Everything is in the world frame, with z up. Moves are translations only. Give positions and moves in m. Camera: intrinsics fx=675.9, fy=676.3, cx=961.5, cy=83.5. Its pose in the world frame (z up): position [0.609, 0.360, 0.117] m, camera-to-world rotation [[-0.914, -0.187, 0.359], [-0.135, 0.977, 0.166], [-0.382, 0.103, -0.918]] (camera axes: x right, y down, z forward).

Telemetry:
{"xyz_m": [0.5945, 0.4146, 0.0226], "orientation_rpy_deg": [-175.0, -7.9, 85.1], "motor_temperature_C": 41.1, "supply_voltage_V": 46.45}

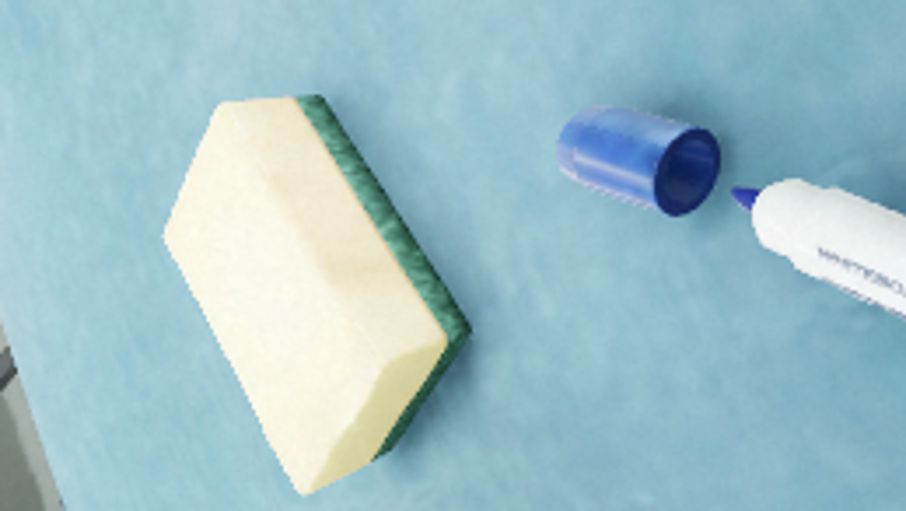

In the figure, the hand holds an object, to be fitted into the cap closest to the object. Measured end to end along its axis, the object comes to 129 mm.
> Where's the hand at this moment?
[0.5945, 0.4146, 0.0226]

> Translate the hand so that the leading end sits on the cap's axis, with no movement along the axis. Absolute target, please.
[0.5946, 0.4166, 0.0157]
